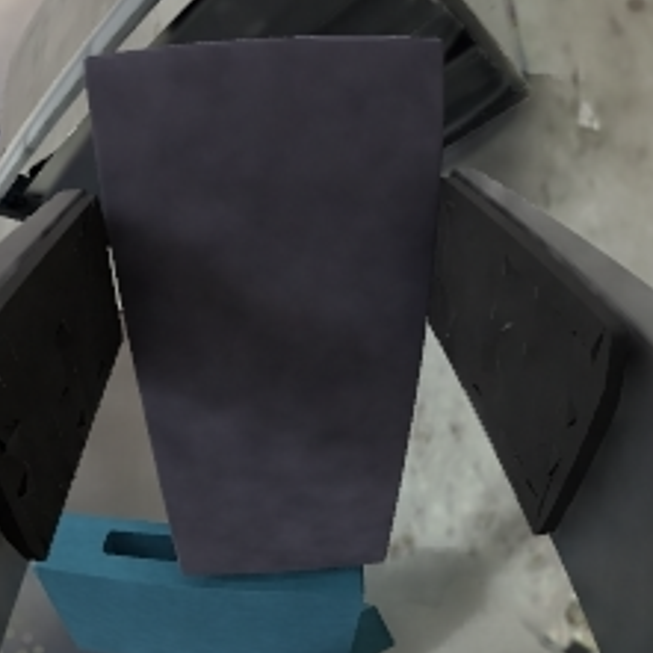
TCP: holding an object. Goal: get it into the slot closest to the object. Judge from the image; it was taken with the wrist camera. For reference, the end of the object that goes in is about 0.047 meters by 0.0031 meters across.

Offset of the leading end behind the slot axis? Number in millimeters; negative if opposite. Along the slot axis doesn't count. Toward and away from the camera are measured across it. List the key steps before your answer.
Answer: Leading end at [283, 568], slot at [206, 550]
Gap along the axis ≈ 3.3 mm
Pushed straight in, it lands at [283, 576]
Its miss has a component of 31.0 px toward the viewer
Scale that way ≈ 3.33 px/mm
Offset = 31.0 / 3.33 = 9.3 mm
Final answer: -9.3
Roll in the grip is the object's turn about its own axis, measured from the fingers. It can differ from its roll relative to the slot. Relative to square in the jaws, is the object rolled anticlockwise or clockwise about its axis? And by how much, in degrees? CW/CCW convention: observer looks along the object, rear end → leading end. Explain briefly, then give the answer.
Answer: Across its leading end, its midline runs from [182, 572] to [383, 559]
Square in the fingers, that would run from [182, 570] to [384, 561]
So it's rolled about 1° anticlockwise
Final answer: 1° anticlockwise
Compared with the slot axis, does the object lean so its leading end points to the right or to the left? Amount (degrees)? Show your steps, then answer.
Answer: Leading end at [283, 568]
50 mm back along its center line: [281, 403]
If it were straight, that would be at [286, 400]
The difference has a component of 5.6 px to the left
At about 5.93 px/mm, that's 5.6 / 5.93 = 0.9 mm
Its rear end leans asin(0.9 / 50) = 1° that way, so its leading end points to the right
Final answer: 1° right
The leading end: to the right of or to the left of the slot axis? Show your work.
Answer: Leading end at [283, 568], slot at [206, 550]
Gap along the axis ≈ 3.3 mm
Pushed straight in, it lands at [283, 576]
Its miss has a component of 75.5 px to the right
Scale that way ≈ 4.21 px/mm
Offset = 75.5 / 4.21 = 17.9 mm
Final answer: Right
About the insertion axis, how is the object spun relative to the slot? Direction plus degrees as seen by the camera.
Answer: CCW 6°
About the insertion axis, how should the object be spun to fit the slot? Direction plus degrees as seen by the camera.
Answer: CW 6°
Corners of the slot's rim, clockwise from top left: [109, 528], [314, 541], [313, 568], [100, 553]
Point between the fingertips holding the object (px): [273, 259]
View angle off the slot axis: 36°
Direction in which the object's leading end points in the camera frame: [0.07, 0.87, 0.49]
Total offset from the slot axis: 20.2 mm
